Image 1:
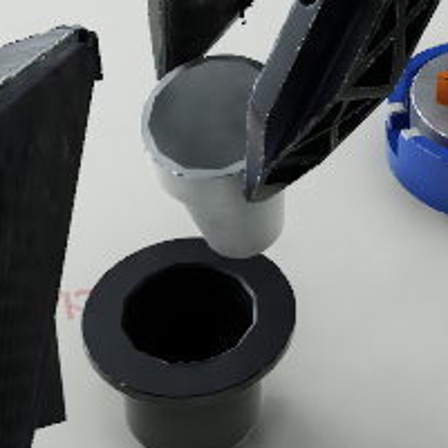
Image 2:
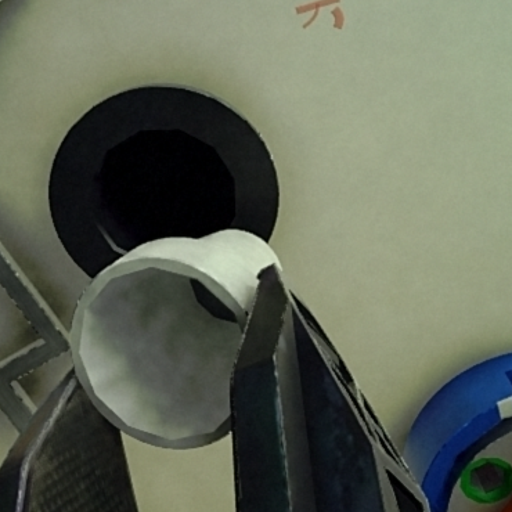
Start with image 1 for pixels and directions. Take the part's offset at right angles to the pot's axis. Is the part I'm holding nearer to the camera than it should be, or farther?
It's farther than it should be.
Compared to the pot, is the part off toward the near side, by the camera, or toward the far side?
Toward the far side, 14.3 mm.
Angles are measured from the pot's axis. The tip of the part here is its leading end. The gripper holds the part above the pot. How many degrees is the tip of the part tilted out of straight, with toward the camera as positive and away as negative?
-16°
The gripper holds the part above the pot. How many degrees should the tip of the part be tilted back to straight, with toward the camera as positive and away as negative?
+16°
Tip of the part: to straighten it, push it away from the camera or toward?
Toward
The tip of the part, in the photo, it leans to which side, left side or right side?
right
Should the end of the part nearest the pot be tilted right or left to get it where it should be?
left
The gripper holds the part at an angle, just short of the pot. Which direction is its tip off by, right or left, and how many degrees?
Right, 8 degrees
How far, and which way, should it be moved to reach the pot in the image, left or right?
13.5 mm left
